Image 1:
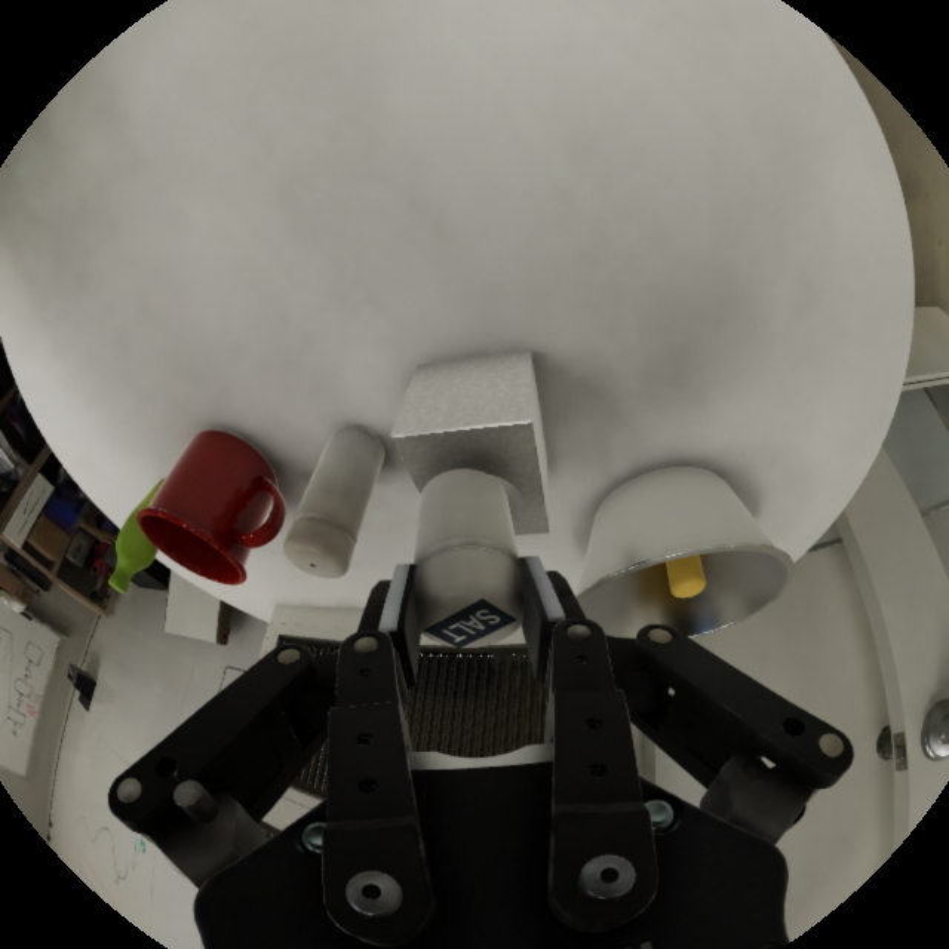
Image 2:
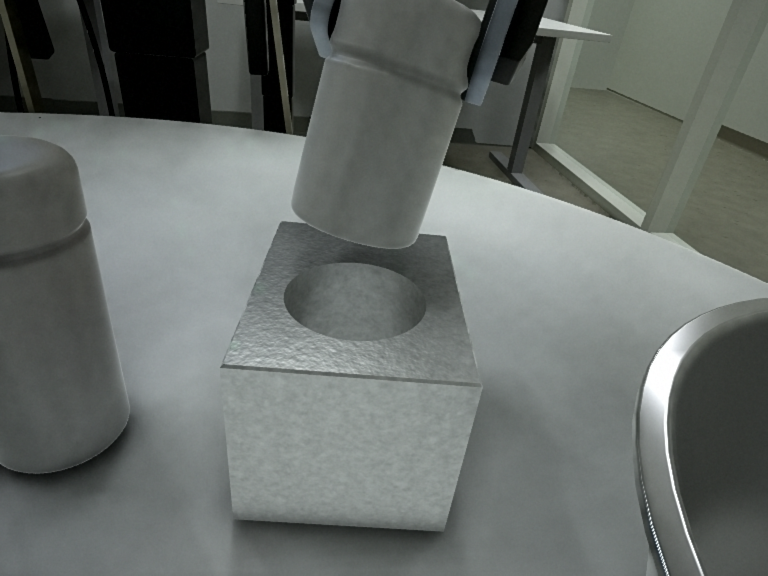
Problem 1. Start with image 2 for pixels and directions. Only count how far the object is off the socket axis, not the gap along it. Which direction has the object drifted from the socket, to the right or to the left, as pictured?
It has drifted to the left.

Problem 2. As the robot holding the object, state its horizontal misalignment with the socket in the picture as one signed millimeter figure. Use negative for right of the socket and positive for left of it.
+2 mm

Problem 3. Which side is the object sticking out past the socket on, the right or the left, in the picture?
left

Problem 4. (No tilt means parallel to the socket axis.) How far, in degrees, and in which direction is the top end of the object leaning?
11° to the right

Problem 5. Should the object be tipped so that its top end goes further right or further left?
left

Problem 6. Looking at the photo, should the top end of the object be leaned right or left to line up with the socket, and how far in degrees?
Left, 11°

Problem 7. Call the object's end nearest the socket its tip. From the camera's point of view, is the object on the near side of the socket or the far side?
The far side.

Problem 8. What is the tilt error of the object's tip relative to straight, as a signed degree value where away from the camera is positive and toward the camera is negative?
-11°

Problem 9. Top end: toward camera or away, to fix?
toward
